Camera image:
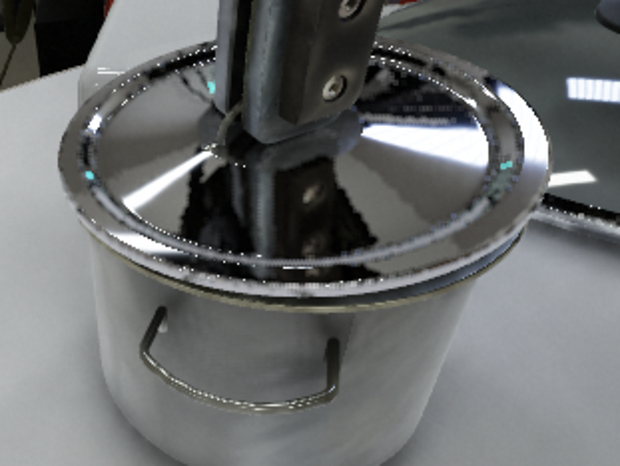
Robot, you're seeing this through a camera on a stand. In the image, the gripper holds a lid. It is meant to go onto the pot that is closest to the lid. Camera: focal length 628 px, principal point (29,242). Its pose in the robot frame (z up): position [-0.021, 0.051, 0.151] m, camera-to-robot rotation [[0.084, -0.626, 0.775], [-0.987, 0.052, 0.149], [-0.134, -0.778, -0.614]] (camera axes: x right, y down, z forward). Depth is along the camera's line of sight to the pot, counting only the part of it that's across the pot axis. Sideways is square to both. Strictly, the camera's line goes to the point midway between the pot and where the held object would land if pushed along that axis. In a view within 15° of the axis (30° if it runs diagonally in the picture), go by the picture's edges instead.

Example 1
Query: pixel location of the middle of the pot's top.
(275,160)
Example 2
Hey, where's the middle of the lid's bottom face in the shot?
(275,139)
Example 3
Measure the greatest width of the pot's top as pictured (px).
465
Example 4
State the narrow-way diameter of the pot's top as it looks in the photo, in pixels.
234
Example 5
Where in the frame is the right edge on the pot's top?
(529,176)
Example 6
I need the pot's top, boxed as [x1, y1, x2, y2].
[67, 71, 532, 306]
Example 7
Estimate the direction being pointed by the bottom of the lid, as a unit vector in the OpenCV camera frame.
[0.19, 0.74, 0.64]
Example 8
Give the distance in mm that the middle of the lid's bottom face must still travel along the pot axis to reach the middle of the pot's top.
5.8 mm
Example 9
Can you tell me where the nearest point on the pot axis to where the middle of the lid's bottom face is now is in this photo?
(277,138)
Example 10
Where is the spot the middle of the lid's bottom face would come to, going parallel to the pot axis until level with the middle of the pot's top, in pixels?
(272,160)
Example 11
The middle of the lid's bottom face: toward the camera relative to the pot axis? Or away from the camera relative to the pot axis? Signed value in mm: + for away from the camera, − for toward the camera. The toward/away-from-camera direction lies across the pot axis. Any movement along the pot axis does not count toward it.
-0.4
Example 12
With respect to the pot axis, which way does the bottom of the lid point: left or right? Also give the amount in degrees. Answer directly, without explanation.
2° right
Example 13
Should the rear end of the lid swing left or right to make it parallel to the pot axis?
Right
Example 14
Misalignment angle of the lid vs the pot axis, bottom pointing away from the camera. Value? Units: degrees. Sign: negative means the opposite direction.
4
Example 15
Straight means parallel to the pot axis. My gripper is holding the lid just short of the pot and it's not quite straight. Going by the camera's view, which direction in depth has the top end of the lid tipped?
Toward the camera
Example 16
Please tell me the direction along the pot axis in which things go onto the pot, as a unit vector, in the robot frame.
[0.00, 0.00, -1.00]
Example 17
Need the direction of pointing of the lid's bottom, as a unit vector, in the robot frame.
[0.05, -0.06, -1.00]
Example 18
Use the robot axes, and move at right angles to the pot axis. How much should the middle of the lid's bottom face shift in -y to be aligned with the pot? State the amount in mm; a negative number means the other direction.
0.6
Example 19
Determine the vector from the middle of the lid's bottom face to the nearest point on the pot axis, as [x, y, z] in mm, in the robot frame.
[0.2, -0.6, 0.0]
